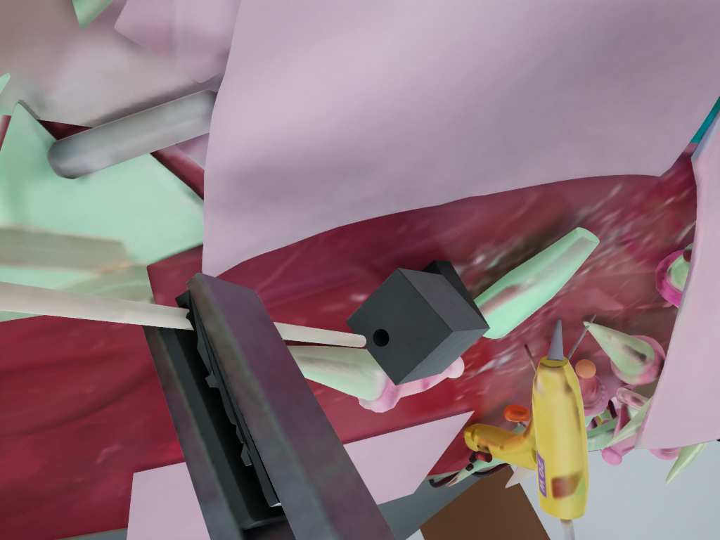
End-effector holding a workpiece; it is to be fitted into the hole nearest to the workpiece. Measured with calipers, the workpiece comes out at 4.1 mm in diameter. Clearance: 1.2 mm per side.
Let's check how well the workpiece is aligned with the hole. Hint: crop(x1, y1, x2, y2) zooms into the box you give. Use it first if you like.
crop(290, 290, 410, 410)
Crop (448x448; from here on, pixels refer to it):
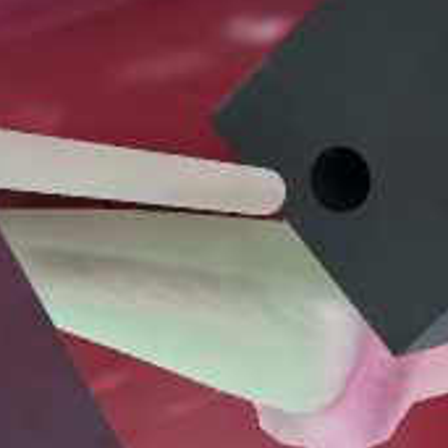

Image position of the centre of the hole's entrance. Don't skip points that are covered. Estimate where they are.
[340, 179]

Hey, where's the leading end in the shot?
[266, 192]

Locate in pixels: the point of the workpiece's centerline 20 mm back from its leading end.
[169, 180]

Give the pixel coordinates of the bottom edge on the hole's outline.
[343, 213]

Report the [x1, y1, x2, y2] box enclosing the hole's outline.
[310, 146, 370, 212]

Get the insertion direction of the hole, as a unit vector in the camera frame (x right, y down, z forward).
[0.45, 0.06, 0.89]

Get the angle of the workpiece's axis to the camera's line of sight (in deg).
24.0°

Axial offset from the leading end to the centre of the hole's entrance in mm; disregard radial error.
20.2 mm

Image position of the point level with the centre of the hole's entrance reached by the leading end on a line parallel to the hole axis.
[357, 183]

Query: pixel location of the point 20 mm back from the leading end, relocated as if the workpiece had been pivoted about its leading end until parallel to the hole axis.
[158, 202]

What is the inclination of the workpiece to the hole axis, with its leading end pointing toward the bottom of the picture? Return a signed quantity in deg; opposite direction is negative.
5.1

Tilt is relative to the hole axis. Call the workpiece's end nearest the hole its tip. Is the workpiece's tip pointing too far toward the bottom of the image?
Yes

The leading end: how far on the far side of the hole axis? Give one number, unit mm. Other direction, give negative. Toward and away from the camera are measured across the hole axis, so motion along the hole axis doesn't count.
-1.9

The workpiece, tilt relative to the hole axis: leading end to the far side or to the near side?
Far side

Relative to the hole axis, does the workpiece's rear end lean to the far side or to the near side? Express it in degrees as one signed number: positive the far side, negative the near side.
-3.4
